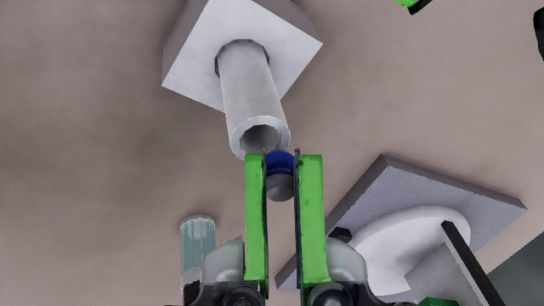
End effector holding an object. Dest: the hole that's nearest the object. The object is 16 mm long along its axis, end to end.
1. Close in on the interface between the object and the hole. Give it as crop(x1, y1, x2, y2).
crop(240, 110, 350, 220)
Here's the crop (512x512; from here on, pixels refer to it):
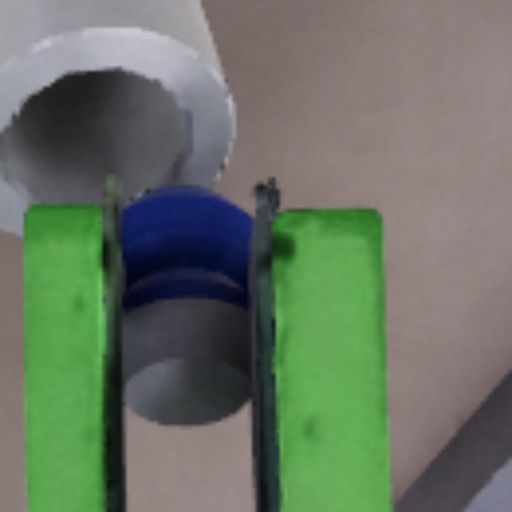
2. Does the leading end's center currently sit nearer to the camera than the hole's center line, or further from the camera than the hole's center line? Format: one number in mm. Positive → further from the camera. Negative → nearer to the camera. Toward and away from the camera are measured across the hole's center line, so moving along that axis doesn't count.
8.0
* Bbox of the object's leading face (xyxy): [105, 175, 252, 266]
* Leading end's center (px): (179, 222)
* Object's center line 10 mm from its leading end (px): (184, 326)
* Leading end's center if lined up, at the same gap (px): (100, 164)
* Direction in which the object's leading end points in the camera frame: [-0.03, -0.78, 0.62]
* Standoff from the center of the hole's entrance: 2.2 mm
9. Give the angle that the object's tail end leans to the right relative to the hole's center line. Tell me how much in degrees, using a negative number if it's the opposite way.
-10
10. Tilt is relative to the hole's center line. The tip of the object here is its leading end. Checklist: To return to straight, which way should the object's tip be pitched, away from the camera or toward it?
The tip should be pitched 8° away from the camera.
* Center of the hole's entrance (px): (96, 145)
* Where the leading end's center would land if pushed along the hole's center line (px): (174, 203)
